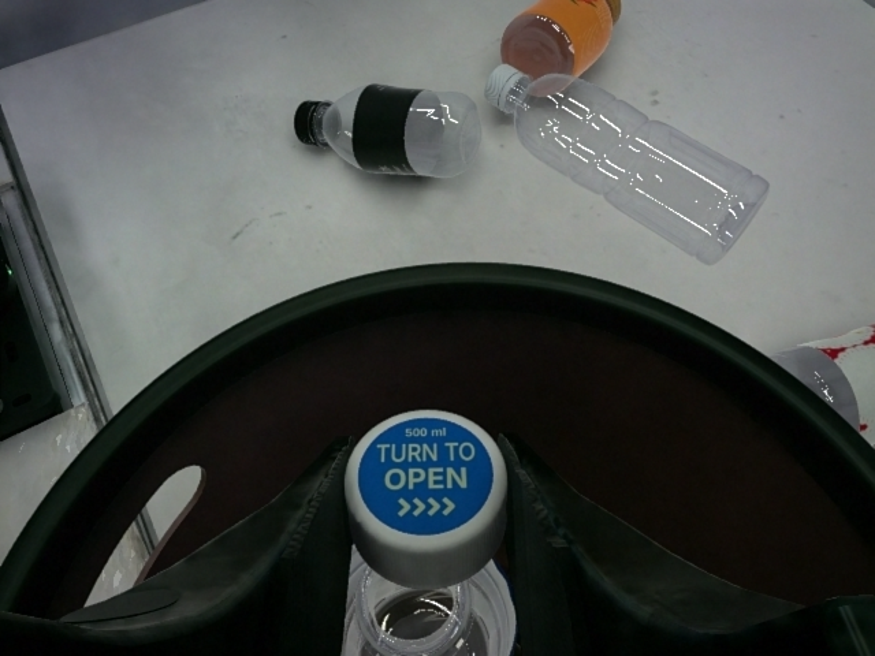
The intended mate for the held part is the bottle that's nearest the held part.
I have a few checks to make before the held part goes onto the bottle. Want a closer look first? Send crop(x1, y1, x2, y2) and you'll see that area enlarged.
crop(180, 286, 550, 656)
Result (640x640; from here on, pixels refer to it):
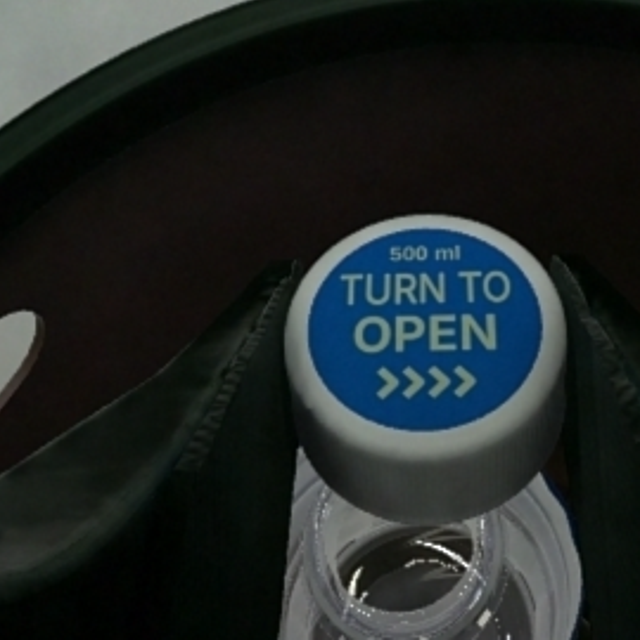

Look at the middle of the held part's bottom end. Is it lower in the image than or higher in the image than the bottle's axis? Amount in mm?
higher, 7.8 mm

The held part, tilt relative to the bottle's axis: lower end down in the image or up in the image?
down

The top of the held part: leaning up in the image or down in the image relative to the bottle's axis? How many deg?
up, 14°
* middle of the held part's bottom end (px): (429, 393)
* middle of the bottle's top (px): (399, 528)
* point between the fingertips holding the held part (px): (425, 248)
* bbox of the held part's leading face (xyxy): [293, 279, 565, 526]
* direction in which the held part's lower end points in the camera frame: [0.02, 0.69, 0.72]

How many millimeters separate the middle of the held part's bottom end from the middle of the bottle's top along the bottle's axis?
Can't tell exactly when looking along the axis: probably 32 to 52 mm. A side view would help.
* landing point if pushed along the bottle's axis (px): (434, 472)
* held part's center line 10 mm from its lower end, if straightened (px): (427, 368)
